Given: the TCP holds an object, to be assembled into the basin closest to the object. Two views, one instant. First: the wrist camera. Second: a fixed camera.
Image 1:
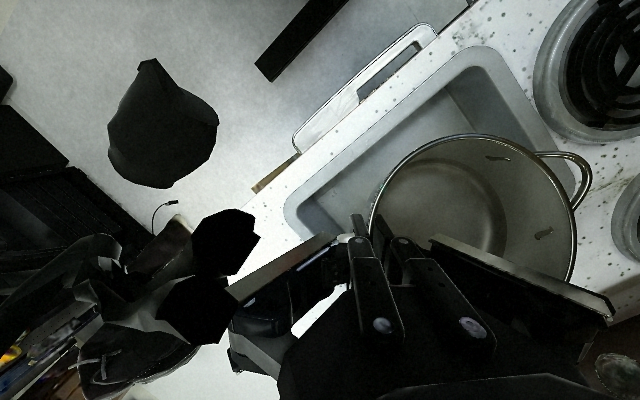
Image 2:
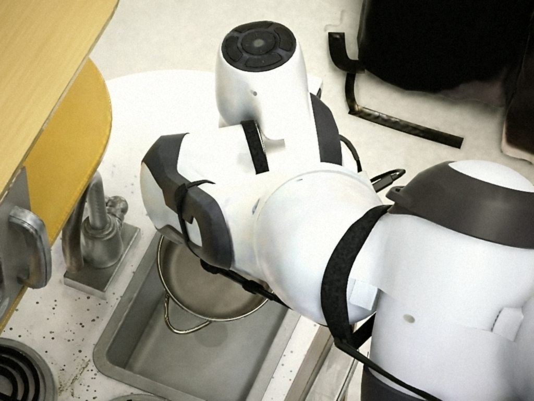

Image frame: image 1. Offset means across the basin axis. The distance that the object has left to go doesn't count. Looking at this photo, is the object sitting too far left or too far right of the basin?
It's sitting too far left.
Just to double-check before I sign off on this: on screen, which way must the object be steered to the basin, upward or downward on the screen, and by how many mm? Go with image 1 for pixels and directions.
Upward, 5.3 mm
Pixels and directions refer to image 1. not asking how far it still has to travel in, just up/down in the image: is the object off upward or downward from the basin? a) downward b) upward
a
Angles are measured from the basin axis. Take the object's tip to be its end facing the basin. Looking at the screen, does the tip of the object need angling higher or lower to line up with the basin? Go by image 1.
Higher
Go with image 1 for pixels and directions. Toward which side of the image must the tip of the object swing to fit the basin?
Right
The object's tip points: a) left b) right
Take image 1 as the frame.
a
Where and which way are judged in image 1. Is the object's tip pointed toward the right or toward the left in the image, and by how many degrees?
Toward the left, 6°
